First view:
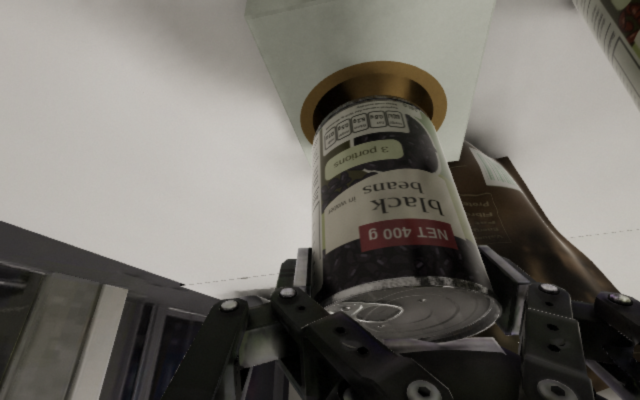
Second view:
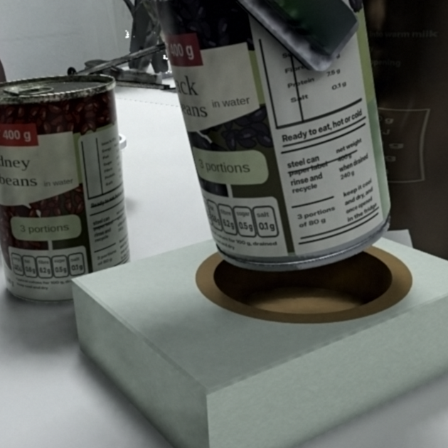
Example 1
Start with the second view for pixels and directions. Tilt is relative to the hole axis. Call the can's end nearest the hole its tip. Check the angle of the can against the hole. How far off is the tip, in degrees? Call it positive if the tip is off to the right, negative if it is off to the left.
+9.4°
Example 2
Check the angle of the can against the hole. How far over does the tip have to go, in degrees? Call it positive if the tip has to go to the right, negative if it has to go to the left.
-9.4°
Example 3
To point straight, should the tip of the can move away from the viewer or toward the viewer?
toward
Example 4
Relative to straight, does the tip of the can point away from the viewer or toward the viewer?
away
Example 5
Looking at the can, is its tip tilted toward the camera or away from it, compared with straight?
away
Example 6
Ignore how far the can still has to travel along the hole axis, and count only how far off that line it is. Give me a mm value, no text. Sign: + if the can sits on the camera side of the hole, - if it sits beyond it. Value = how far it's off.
1.2
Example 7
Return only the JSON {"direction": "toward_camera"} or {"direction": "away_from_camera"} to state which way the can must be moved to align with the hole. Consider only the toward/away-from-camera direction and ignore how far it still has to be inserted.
{"direction": "away_from_camera"}
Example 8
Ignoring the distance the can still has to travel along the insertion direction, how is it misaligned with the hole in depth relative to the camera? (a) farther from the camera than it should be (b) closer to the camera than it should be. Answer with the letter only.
b
